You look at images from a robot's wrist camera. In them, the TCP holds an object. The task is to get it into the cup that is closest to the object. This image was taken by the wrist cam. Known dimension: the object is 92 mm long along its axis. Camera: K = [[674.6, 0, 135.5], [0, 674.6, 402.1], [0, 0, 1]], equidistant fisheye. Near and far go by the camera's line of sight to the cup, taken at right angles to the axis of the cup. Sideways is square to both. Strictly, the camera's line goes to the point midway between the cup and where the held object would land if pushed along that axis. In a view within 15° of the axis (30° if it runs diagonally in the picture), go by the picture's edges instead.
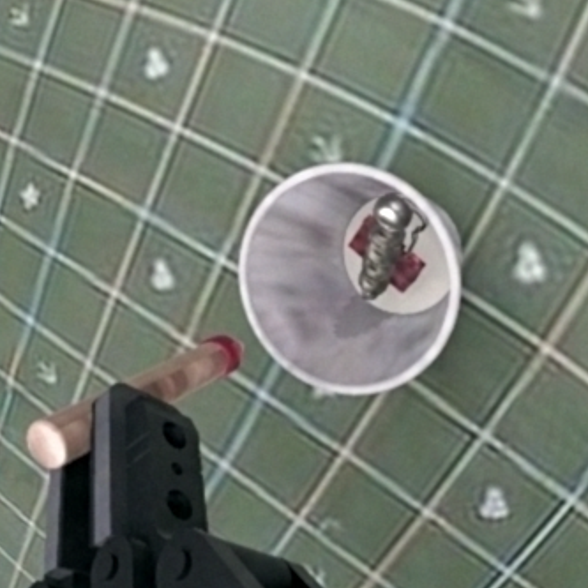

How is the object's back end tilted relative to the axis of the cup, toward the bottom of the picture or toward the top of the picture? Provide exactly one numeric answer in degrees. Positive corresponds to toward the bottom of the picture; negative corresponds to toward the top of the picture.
0

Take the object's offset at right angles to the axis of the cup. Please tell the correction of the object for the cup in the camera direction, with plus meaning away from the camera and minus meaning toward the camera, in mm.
-32.8 mm

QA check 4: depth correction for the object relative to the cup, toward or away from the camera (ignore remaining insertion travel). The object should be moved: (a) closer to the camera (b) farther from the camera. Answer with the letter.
a

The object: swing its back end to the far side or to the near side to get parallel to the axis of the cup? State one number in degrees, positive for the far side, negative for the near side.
1

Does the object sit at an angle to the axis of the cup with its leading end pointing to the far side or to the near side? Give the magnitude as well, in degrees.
far side, 1°
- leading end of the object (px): (242, 344)
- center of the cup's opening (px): (342, 281)
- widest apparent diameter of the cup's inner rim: 218 px
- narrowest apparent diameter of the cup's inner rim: 200 px
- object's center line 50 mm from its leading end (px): (155, 388)
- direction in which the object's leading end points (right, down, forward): [0.57, -0.29, 0.77]
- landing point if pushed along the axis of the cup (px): (265, 332)
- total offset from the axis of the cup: 32.9 mm
